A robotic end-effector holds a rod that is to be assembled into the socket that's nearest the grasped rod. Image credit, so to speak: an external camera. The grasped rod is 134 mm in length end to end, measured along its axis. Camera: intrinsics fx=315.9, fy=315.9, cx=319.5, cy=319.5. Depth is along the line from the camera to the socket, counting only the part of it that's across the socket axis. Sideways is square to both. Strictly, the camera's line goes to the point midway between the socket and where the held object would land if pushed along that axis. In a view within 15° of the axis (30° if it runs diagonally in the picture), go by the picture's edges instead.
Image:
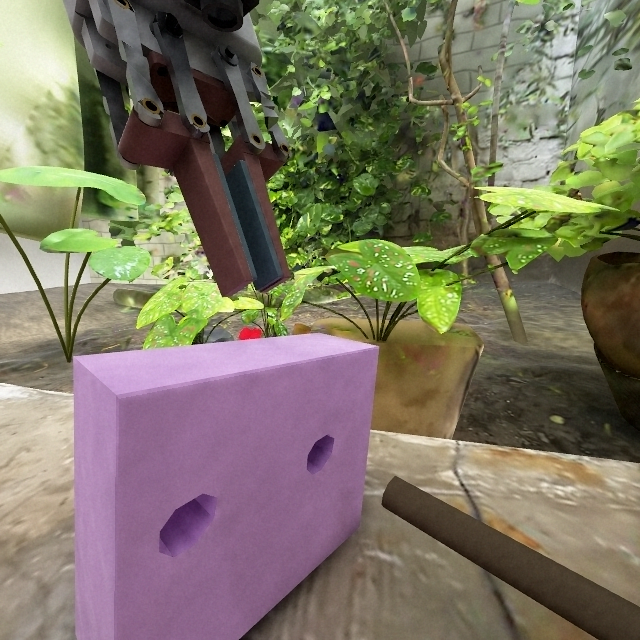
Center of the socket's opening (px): x=321, y=453
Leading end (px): x=389, y=490
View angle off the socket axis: 57.3 degrees
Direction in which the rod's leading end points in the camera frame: [-0.77, -0.19, 0.61]
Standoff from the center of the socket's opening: 32.4 mm
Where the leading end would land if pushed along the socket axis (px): x=321, y=453
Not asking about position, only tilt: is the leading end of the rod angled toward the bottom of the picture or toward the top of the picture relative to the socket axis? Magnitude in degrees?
Up, 0.9 degrees
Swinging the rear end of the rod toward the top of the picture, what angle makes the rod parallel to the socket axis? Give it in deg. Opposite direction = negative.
0.9
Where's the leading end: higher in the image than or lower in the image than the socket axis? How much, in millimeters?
Higher, 0.3 mm
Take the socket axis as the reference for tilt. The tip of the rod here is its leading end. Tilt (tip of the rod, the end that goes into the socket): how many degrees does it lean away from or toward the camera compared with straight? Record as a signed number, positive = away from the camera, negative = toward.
-3.3°
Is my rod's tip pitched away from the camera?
No.
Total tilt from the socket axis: 3.4 degrees
